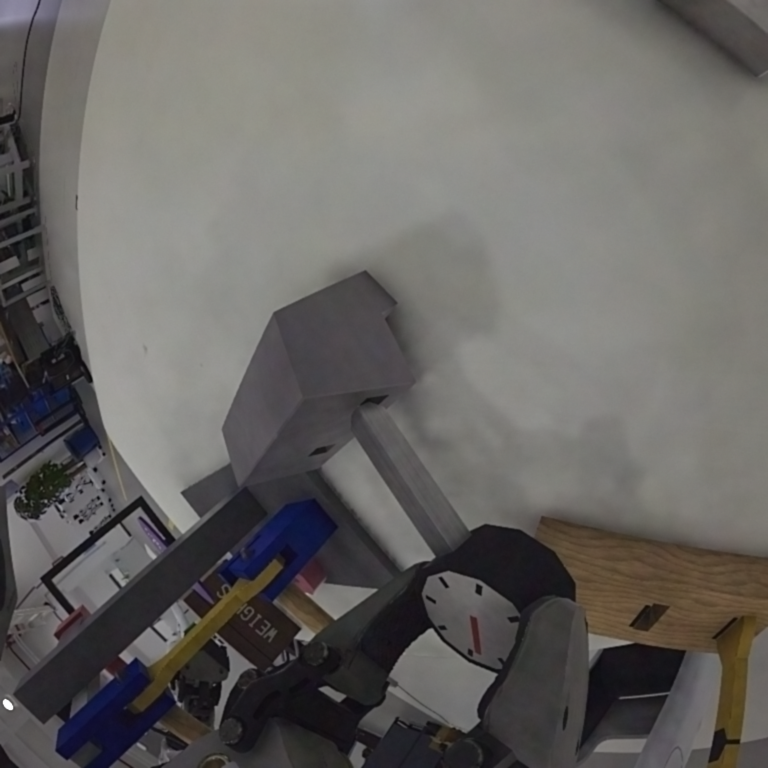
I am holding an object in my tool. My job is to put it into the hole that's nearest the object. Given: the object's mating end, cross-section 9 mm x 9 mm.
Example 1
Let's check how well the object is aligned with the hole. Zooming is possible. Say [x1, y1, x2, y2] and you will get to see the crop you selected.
[260, 330, 440, 510]
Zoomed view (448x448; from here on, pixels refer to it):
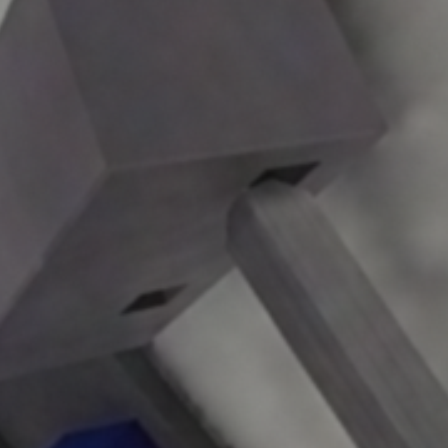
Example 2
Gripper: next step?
Swing the object's back end 10° left and 2° closer to the camera, pivoting on its leading end. Roll it 4° clockwise, as seen from its back end. Shift the object 3.8 mm right and 9.5 mm farther from the camera. Then guide it straight in.
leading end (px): (249, 193)
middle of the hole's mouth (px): (276, 182)
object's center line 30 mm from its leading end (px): (387, 400)
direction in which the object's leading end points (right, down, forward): [-0.55, -0.79, 0.28]
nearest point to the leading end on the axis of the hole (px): (285, 201)
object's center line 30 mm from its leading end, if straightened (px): (349, 421)
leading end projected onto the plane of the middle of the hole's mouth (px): (240, 172)
